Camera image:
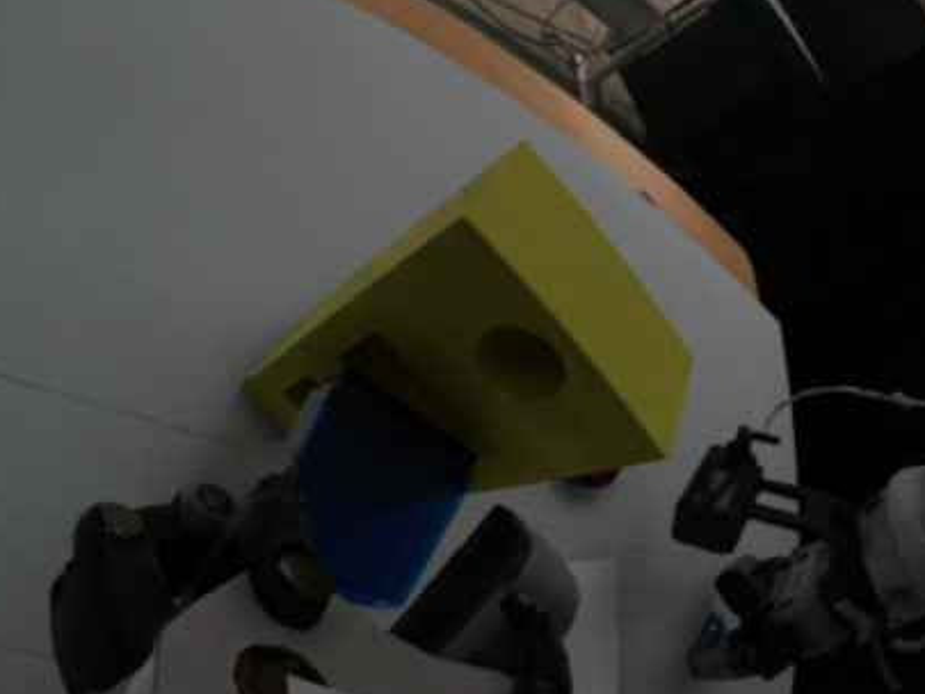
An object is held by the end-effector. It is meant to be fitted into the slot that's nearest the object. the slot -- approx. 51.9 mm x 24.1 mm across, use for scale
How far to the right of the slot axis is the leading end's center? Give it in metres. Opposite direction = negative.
-0.0020
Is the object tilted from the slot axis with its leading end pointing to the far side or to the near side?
Near side
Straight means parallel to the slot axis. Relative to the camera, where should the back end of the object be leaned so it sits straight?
Toward the camera
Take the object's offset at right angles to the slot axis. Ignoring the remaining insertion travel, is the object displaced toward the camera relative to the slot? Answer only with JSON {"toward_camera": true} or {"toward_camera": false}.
{"toward_camera": true}
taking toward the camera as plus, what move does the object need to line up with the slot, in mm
-3.0 mm
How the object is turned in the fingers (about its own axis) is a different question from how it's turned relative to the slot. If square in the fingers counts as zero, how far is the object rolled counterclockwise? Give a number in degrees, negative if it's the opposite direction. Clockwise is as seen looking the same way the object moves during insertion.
-8
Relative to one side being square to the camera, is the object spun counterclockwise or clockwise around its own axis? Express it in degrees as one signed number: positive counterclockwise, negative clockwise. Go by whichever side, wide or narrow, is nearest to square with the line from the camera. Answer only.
-21
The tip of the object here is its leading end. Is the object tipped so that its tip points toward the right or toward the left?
Its tip points toward the left.
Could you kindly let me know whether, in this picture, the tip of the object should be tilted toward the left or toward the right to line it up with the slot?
The tip should be tilted toward the right.
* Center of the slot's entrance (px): (417, 404)
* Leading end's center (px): (403, 413)
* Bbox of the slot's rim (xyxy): [335, 331, 500, 465]
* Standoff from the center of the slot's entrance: 0.0067 m
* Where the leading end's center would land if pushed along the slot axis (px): (414, 396)
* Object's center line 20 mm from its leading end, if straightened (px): (369, 466)
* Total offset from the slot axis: 0.0036 m
